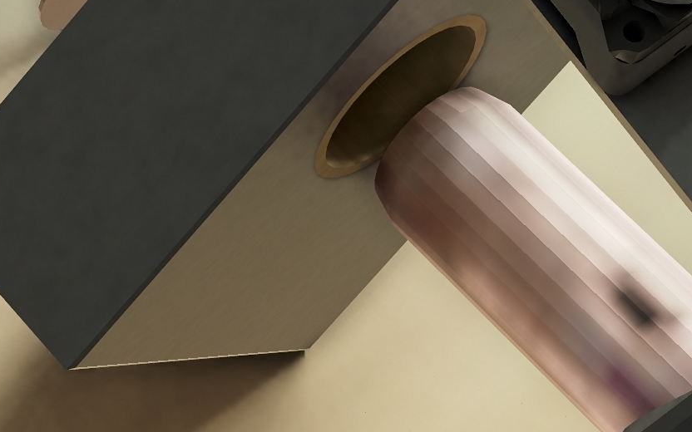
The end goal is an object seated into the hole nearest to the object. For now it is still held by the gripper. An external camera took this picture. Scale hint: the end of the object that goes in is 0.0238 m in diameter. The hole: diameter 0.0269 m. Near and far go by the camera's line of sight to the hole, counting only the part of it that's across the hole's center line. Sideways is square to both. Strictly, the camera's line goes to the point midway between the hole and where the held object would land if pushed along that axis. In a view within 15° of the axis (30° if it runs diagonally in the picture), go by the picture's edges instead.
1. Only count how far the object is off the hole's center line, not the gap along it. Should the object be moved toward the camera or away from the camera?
toward the camera
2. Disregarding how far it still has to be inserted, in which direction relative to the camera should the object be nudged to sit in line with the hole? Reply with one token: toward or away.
toward
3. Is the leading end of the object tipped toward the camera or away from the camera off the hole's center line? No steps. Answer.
away
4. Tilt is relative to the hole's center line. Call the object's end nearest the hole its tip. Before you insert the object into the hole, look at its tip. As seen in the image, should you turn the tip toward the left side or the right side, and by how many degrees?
The right side, 3 degrees
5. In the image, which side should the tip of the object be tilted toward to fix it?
Right
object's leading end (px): [429, 144]
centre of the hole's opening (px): [401, 97]
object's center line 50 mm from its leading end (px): [676, 378]
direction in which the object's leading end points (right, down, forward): [-0.62, -0.62, 0.49]
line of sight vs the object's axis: 64 deg
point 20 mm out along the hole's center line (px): [500, 201]
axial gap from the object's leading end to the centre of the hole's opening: 1.7 mm
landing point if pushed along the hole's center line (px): [421, 135]
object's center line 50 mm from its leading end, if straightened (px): [675, 401]
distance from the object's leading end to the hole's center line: 19.2 mm
